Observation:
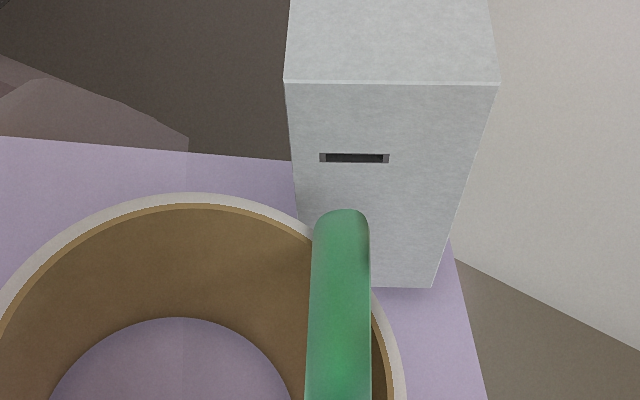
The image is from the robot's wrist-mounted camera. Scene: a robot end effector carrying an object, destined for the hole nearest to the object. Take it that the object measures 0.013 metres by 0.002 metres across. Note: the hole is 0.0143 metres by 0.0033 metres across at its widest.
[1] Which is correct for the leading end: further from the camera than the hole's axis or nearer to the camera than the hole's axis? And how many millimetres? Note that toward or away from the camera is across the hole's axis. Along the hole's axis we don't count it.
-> 0 mm

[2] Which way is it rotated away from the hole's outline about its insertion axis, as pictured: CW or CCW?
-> CCW

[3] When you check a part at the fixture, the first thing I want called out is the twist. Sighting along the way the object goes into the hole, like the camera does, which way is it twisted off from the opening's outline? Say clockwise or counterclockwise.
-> counterclockwise

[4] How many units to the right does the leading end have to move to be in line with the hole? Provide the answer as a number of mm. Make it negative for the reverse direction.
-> 3

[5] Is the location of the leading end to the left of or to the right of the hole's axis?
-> left

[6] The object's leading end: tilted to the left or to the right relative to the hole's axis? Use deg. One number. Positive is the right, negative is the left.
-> 0.2

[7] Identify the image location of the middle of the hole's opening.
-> (354,158)

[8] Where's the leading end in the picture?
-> (341,211)

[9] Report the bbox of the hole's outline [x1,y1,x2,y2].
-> [325, 153, 383, 162]

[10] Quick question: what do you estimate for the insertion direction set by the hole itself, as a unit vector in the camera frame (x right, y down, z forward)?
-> [0.04, -0.84, 0.54]

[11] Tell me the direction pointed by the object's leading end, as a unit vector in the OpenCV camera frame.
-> [0.04, -0.84, 0.54]

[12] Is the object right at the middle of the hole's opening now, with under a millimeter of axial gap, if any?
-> no

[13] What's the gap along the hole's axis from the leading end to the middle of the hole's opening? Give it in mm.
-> 16 mm

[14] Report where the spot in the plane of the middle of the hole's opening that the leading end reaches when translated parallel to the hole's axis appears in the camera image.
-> (342,156)
